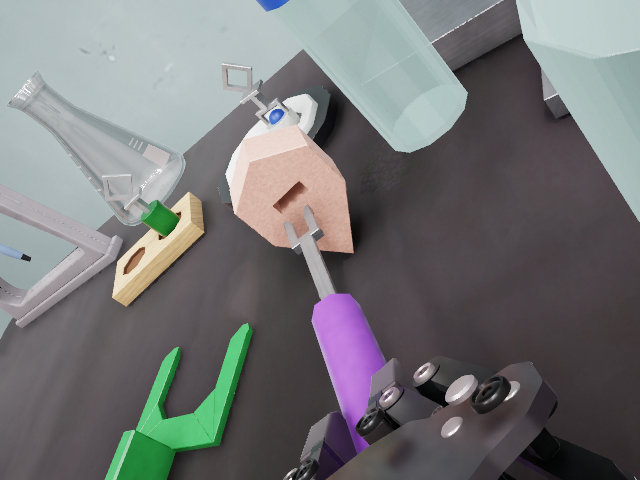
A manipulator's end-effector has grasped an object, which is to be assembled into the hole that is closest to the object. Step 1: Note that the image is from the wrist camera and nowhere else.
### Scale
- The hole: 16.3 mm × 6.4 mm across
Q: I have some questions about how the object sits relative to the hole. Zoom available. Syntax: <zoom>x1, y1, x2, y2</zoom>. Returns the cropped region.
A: <zoom>230, 120, 380, 270</zoom>
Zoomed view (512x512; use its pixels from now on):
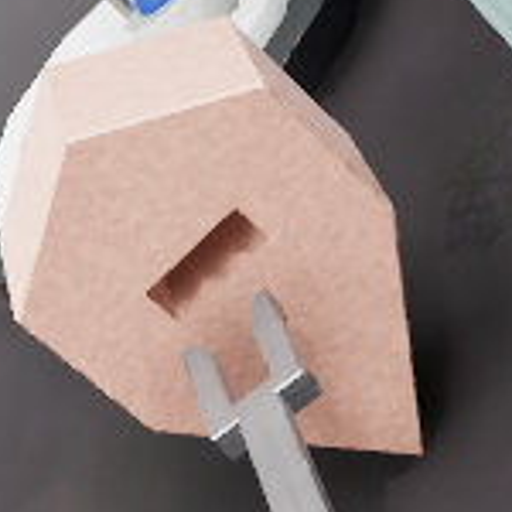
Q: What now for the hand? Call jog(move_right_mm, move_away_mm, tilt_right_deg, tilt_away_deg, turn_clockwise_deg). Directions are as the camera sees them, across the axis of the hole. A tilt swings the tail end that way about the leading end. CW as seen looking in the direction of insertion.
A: jog(0.0, -8.4, 0, 0, -6)
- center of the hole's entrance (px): (206, 265)
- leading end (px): (231, 329)
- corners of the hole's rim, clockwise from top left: (144, 293), (235, 207), (269, 237), (178, 323)
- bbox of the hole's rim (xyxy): [144, 207, 269, 323]
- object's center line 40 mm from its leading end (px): (298, 497)
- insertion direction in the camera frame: [-0.22, -0.50, 0.84]
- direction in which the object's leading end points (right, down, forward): [-0.22, -0.51, 0.83]
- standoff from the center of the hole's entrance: 2.9 mm
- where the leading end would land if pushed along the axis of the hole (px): (227, 318)
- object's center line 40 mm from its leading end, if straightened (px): (297, 495)
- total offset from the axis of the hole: 8.4 mm
